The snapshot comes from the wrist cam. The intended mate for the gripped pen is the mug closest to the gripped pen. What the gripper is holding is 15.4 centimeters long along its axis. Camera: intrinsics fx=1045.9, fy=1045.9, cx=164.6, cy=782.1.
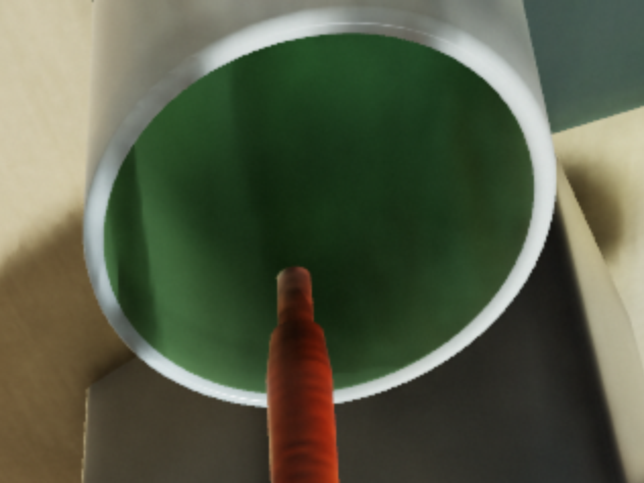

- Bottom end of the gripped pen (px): (293, 277)
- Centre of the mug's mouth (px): (313, 252)
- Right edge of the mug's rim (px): (536, 218)
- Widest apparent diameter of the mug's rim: 446 px
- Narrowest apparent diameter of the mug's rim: 354 px
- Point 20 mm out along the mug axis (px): (320, 338)
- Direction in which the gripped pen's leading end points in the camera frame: [-0.02, -0.98, 0.22]
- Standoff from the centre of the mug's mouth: 1 mm
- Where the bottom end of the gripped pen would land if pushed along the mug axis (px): (293, 272)

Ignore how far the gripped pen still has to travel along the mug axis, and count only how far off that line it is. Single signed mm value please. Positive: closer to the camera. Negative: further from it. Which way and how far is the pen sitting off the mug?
-4

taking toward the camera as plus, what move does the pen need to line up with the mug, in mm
+4 mm

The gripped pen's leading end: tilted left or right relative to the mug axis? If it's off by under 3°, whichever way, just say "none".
none

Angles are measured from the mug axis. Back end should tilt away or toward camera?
toward

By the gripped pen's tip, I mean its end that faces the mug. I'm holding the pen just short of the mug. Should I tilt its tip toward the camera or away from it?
Away from the camera.
